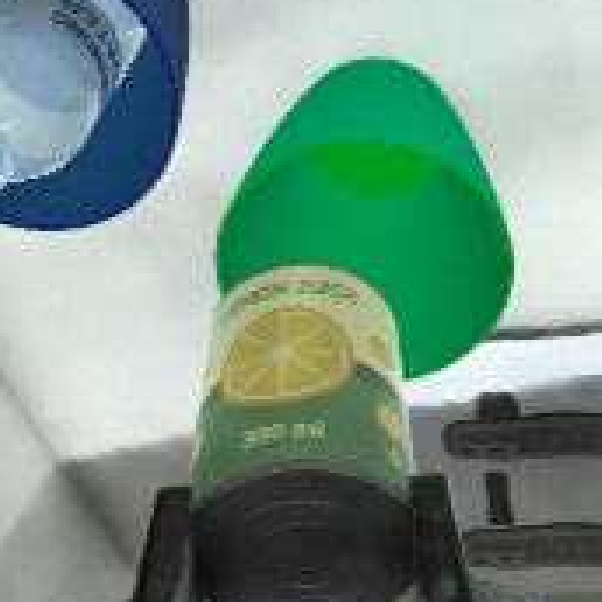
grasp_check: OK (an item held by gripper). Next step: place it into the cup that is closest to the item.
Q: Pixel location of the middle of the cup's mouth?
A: (363, 273)
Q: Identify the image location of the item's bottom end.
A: (302, 336)
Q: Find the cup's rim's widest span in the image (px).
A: 289 px
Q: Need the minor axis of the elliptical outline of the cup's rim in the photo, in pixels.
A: 233 px
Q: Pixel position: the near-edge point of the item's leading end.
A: (310, 259)
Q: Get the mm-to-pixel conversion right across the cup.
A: 3.9
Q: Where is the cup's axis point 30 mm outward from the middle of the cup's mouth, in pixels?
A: (356, 348)
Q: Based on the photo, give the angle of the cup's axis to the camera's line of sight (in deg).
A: 36°
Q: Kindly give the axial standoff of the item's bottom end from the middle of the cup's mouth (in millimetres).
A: 37.1 mm
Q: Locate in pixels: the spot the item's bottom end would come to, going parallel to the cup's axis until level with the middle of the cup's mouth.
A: (317, 243)
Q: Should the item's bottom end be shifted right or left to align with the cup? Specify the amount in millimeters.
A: Right, 12.6 mm
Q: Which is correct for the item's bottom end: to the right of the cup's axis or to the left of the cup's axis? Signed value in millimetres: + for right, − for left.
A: -12.6
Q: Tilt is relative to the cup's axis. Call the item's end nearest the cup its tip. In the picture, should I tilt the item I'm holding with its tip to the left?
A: No
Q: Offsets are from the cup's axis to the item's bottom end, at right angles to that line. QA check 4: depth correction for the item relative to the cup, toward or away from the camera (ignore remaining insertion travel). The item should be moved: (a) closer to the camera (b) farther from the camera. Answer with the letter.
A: b
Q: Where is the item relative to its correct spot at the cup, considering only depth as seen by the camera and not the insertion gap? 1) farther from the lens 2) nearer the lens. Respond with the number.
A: 2
